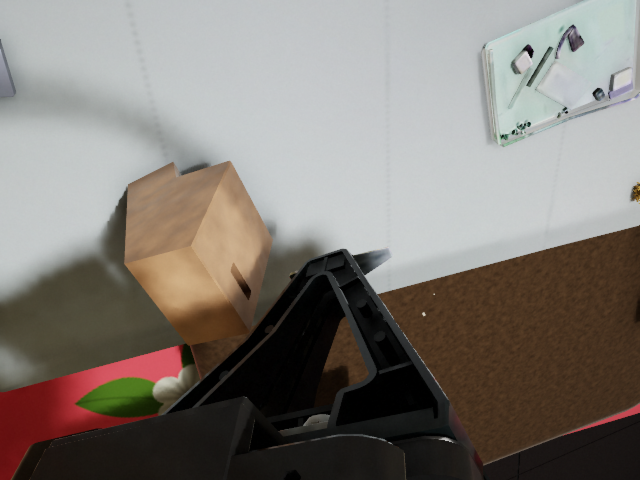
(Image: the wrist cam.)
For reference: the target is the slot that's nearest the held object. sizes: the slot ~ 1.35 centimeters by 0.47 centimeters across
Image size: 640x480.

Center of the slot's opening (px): x=241, y=281
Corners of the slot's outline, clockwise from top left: x=233, y=261, x=251, y=291, x=248, y=301, x=230, y=271
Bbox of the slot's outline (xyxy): [230, 261, 251, 301]
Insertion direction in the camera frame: [-0.93, 0.23, 0.27]
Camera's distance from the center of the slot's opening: 16.4 cm
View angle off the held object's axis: 70°
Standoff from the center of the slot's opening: 18.1 mm
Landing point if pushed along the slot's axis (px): x=244, y=296
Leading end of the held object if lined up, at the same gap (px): x=292, y=269

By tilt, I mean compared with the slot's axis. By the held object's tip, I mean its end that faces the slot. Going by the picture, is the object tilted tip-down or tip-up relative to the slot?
tip-down

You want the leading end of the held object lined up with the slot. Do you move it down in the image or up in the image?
Up

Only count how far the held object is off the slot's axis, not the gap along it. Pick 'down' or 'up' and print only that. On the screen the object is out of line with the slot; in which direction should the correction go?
up
